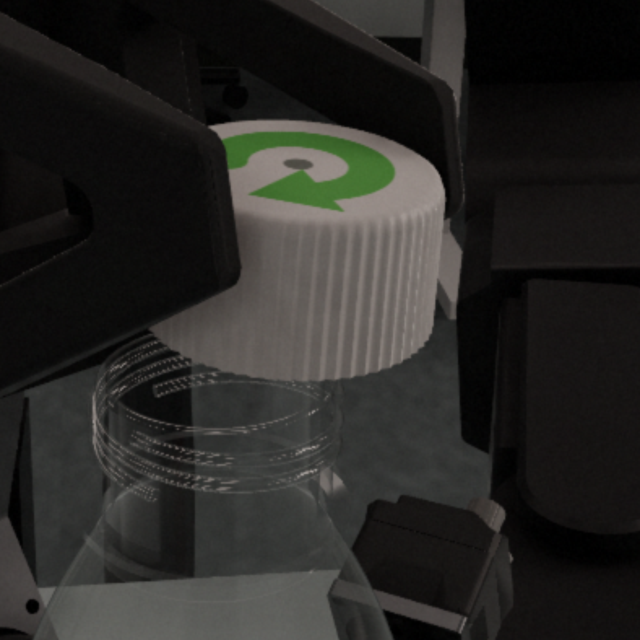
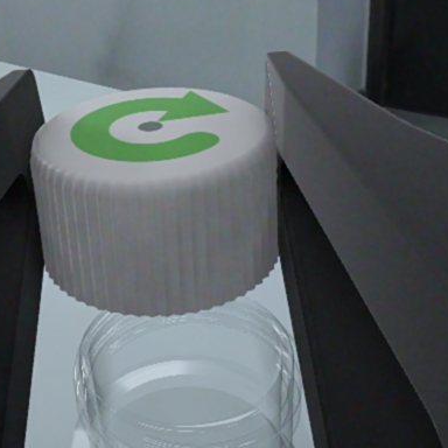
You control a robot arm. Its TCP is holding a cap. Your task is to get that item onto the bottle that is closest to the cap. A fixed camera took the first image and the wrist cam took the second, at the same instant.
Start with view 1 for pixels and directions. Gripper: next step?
Shift the cap 7.7 mm left and 4.6 mm farther from the camera. Then guide it straight on.

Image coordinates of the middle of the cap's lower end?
(288, 311)

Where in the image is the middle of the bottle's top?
(217, 373)

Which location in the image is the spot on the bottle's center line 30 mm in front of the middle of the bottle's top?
(221, 120)

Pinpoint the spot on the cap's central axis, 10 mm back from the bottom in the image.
(294, 226)

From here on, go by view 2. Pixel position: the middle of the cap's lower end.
(159, 242)

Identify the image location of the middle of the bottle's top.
(183, 346)

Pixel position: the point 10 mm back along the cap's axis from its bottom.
(154, 176)

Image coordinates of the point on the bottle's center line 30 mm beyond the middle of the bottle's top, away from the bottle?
(170, 136)

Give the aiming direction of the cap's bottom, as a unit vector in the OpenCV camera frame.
[0.10, 0.93, 0.36]

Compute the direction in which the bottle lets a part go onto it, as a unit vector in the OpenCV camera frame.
[0.09, 0.91, 0.40]

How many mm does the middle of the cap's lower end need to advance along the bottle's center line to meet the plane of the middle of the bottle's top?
10.2 mm

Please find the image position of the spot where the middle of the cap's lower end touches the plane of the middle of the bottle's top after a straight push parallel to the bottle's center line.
(164, 303)

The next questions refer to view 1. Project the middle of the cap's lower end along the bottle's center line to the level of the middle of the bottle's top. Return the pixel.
(285, 394)
